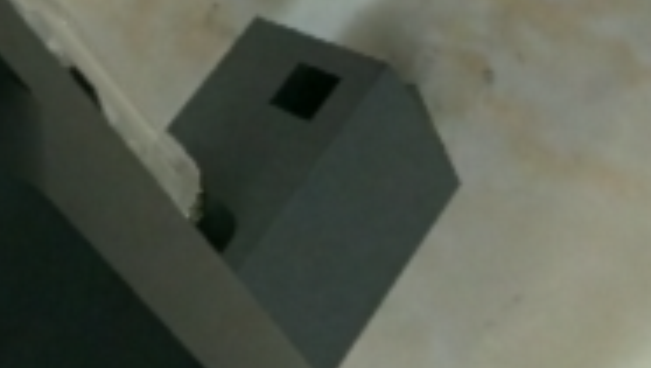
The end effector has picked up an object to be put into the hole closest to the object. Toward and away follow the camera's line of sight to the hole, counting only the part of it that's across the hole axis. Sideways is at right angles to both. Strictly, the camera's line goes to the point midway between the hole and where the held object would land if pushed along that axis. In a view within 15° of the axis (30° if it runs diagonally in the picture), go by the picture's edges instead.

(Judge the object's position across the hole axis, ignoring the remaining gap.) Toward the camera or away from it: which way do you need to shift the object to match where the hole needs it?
Toward
